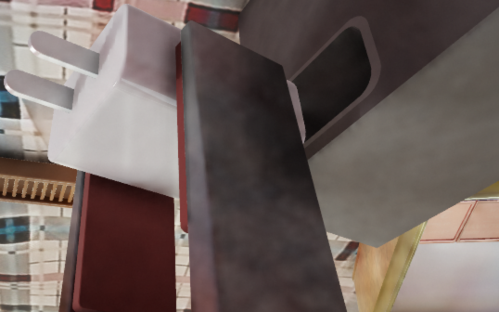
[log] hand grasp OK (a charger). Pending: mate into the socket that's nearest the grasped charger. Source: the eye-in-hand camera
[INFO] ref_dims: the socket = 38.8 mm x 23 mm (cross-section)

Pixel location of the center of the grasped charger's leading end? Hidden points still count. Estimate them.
(251, 148)
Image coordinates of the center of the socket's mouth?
(313, 96)
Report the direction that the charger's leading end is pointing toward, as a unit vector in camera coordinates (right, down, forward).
[0.82, 0.31, 0.49]
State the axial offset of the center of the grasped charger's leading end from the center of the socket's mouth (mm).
11.8
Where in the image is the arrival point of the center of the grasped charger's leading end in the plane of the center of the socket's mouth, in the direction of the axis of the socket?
(288, 162)
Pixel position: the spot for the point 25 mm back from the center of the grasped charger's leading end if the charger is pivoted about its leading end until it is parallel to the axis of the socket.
(163, 115)
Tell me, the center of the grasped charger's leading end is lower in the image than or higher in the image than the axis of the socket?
lower
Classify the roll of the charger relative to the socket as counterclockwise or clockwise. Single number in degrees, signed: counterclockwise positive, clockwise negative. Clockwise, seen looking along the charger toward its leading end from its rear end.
-1
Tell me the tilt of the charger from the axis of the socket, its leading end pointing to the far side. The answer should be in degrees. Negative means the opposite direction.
6
